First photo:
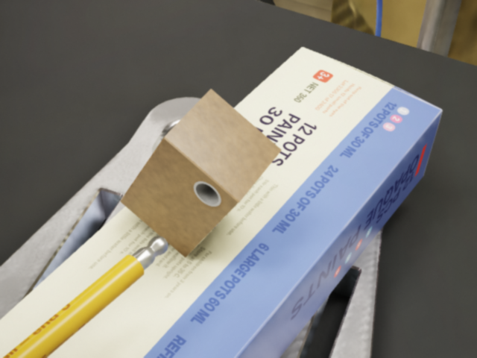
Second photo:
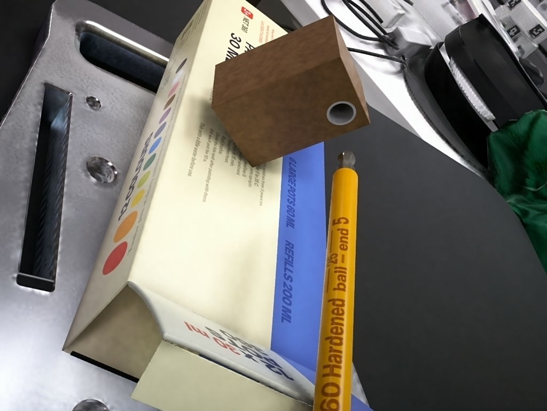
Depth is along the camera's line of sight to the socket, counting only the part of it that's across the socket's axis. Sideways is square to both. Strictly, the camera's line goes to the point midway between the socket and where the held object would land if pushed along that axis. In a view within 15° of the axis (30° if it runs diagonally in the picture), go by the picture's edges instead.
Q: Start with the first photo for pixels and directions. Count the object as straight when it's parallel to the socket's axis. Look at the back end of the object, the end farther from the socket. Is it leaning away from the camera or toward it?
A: Away

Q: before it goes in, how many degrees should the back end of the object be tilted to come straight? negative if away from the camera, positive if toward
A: +5°

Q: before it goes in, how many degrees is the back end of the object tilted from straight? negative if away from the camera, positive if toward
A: -5°

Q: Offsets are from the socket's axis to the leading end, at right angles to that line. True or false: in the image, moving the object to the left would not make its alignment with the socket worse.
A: False

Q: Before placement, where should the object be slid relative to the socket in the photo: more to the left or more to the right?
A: It should be slid more to the right.

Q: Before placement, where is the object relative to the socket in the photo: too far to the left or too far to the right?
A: It's too far to the left.

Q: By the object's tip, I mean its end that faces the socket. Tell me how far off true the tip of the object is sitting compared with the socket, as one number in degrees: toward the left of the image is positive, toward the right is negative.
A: -8°

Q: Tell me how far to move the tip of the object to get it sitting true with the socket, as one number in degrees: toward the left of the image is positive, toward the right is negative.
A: 8°
